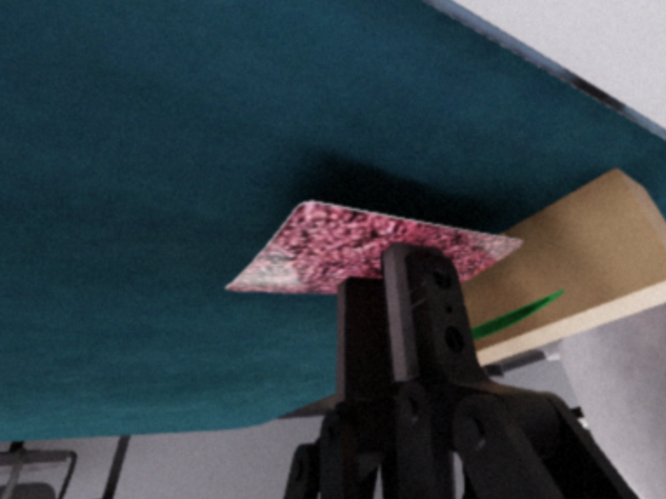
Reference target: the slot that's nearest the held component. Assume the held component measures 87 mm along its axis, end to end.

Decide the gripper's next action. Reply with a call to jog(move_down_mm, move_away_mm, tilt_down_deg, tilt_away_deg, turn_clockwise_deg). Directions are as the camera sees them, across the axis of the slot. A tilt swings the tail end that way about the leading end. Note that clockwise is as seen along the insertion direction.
jog(19.3, -1.4, -6, 0, 0)
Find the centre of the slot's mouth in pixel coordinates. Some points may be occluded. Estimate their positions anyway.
x=491, y=327
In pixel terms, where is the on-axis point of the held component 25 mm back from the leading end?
x=428, y=269
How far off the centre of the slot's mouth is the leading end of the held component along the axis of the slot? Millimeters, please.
13 mm
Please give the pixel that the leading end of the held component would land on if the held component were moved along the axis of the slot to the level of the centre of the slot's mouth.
x=493, y=278
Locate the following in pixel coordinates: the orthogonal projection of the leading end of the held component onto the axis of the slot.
x=470, y=324
